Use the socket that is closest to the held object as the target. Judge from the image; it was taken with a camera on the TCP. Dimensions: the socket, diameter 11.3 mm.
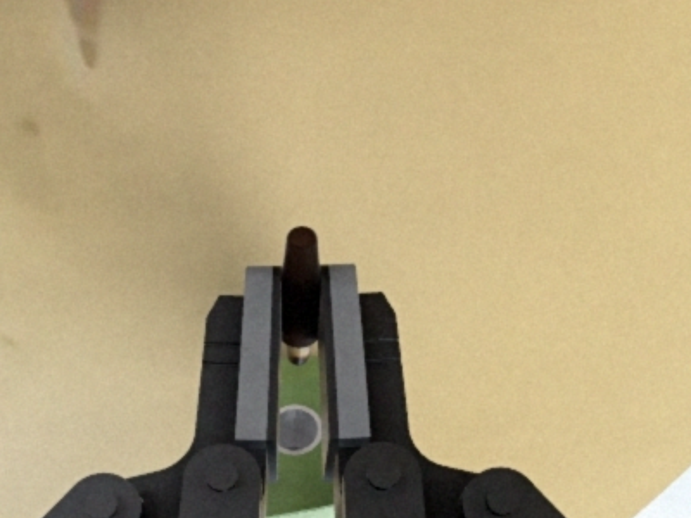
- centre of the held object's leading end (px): x=298, y=355
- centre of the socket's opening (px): x=294, y=429
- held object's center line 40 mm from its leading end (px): x=301, y=247
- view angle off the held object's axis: 30°
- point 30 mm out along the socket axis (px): x=296, y=374
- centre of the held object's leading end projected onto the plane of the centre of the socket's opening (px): x=296, y=401

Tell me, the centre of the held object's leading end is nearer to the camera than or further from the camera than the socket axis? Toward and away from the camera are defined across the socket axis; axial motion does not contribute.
further

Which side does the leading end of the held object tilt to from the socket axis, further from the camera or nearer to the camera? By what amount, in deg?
nearer, 1°
